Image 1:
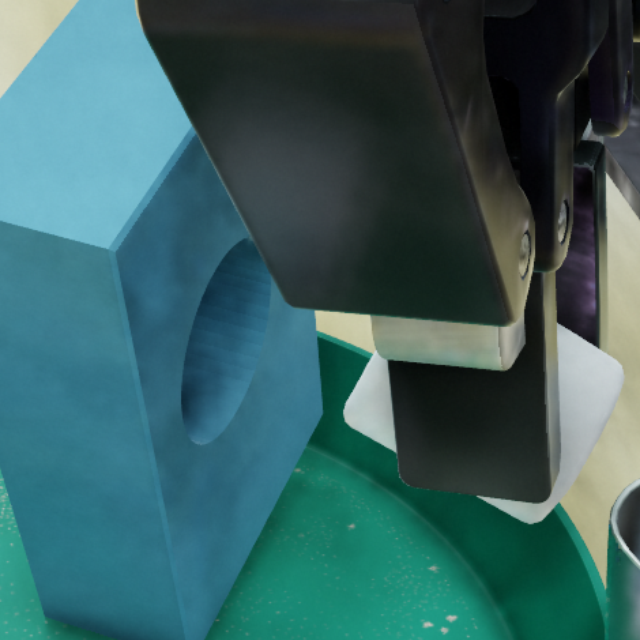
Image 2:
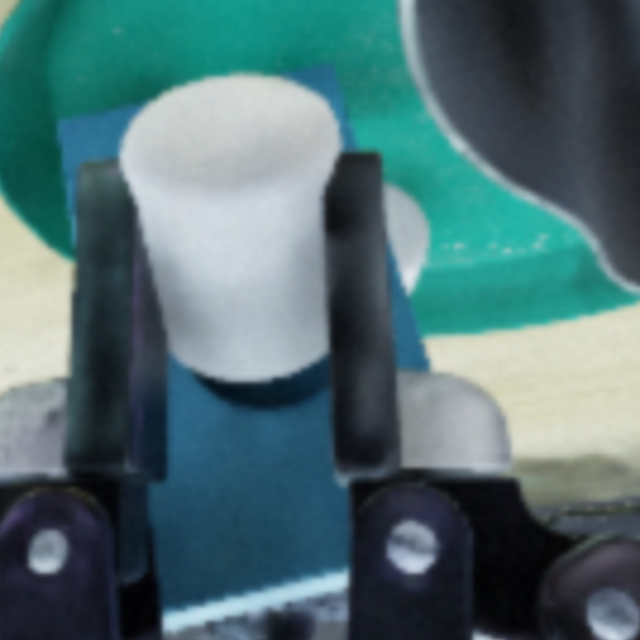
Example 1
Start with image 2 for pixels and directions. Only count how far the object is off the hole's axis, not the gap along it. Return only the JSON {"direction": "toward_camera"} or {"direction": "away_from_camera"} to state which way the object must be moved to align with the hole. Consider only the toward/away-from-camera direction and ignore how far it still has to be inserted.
{"direction": "away_from_camera"}
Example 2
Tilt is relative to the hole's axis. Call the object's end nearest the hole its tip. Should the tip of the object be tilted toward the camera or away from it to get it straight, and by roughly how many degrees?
Away from the camera, 21.7°
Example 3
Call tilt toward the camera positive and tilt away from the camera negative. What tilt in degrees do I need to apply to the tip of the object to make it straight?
-21.7°
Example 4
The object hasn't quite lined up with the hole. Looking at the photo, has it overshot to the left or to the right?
It has overshot to the left.
